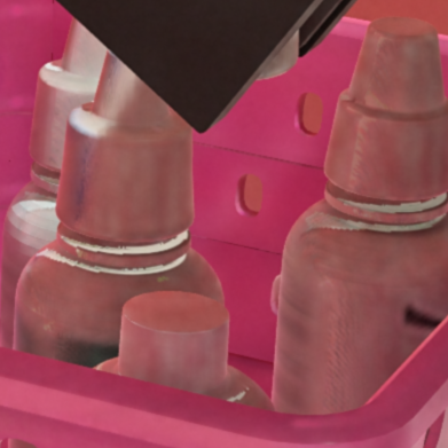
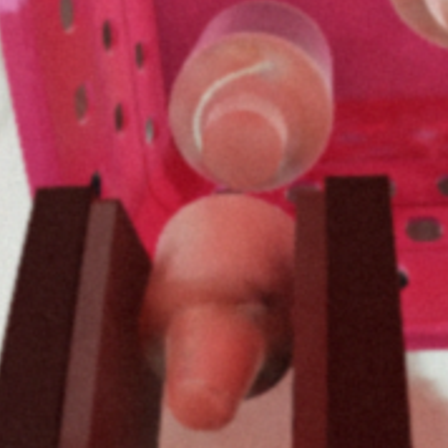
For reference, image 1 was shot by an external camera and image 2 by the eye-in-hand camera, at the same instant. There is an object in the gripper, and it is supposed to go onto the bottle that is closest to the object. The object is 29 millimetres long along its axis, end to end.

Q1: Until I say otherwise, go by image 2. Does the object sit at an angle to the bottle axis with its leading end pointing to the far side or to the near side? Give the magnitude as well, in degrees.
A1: Near side, 1°
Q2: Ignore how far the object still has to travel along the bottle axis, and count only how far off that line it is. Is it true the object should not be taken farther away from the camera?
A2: Yes
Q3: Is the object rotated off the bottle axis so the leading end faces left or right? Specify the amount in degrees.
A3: Right, 1°
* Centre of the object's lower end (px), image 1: (216, 56)
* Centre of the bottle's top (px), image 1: (176, 310)
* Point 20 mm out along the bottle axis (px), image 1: (186, 162)
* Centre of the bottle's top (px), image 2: (241, 149)
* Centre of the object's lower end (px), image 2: (233, 262)
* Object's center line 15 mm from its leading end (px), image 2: (218, 329)
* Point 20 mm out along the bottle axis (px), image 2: (228, 201)
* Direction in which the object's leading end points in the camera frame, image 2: [0.08, -0.46, 0.88]
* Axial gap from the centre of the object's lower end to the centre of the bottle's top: 33.8 mm
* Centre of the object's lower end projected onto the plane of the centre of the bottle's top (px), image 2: (254, 161)
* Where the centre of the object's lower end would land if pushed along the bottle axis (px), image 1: (198, 309)
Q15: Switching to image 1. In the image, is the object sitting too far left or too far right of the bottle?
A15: Right
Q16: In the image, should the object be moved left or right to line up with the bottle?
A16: Left
